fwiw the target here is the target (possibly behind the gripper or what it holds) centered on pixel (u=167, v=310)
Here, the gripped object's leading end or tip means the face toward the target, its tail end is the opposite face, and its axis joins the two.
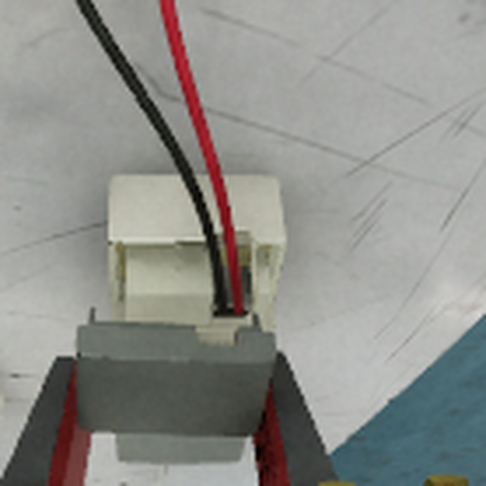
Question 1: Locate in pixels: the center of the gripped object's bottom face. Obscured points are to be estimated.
(171, 342)
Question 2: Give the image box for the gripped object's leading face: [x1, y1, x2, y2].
[89, 304, 258, 377]
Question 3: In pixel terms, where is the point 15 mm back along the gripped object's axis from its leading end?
(171, 395)
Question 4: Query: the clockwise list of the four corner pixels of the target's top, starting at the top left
(124, 294), (212, 294), (209, 324), (125, 325)
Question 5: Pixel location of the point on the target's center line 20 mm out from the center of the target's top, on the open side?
(168, 385)
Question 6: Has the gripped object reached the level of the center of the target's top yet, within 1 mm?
no
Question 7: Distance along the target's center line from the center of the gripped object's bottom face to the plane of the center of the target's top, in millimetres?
12.4 mm
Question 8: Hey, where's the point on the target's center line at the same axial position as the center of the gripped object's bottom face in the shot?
(168, 356)
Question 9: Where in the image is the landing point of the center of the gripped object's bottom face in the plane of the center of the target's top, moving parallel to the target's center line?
(170, 296)
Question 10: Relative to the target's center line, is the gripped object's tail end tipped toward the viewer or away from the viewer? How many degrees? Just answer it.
toward, 11°
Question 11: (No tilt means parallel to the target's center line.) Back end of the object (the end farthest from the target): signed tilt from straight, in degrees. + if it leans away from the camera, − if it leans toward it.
-11°
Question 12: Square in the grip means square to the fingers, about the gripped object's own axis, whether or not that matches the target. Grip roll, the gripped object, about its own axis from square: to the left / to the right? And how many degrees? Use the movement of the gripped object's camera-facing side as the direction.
right, 5°
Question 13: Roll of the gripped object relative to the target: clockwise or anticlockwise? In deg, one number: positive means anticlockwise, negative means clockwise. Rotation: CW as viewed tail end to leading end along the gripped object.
-3
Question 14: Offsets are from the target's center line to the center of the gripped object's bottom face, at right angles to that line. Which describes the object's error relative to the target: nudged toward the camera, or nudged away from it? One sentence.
It's nudged toward the camera.
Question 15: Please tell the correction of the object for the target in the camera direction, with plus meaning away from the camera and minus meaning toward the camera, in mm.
+5.7 mm
